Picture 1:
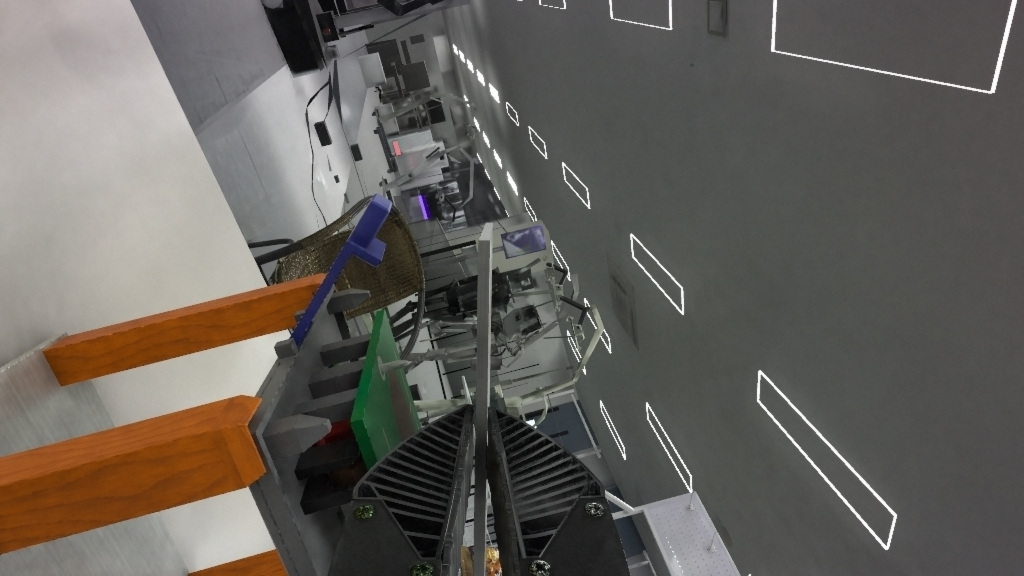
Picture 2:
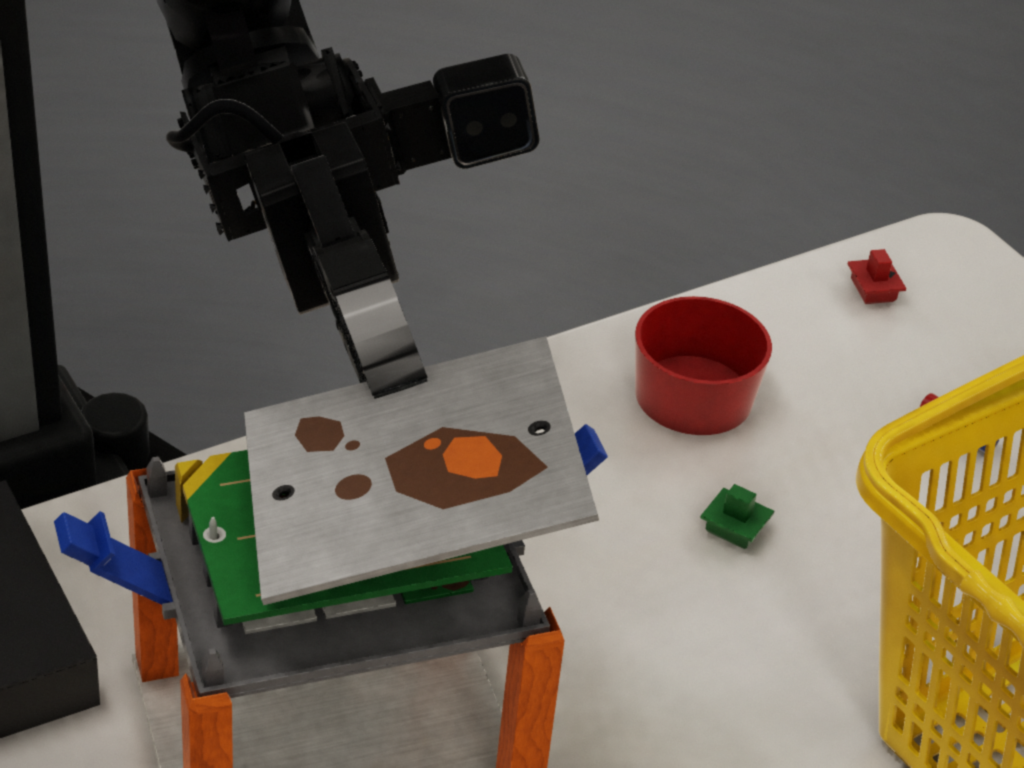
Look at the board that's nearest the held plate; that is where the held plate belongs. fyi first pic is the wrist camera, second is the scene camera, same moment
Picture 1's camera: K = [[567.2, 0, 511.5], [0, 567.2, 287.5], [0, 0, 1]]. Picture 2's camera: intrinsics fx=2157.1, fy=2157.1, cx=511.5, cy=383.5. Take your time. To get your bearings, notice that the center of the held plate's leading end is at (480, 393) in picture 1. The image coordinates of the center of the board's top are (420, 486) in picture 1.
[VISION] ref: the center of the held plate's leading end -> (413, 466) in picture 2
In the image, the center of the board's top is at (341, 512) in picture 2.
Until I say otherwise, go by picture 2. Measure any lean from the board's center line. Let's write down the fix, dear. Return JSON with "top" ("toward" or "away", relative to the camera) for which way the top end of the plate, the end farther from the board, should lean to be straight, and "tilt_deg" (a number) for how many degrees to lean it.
{"top": "toward", "tilt_deg": 3}
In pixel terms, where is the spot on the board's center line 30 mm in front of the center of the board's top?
(342, 463)
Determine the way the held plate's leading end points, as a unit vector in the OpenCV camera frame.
[0.19, 0.77, 0.61]
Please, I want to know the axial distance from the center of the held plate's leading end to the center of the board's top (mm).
34.1
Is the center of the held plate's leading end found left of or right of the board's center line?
Right
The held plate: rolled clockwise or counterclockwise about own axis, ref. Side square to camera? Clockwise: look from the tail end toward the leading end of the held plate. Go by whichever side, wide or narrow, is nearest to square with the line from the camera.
Clockwise
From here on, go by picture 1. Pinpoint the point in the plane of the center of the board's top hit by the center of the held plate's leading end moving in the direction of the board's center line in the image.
(403, 414)
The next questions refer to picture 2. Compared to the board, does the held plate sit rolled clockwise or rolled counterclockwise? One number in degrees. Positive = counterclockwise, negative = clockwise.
-9
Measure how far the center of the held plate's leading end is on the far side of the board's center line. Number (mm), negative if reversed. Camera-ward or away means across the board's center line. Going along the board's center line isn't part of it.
-4.5
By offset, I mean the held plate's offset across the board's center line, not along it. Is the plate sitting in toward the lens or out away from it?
in
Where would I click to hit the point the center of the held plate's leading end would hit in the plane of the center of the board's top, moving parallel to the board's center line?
(409, 523)
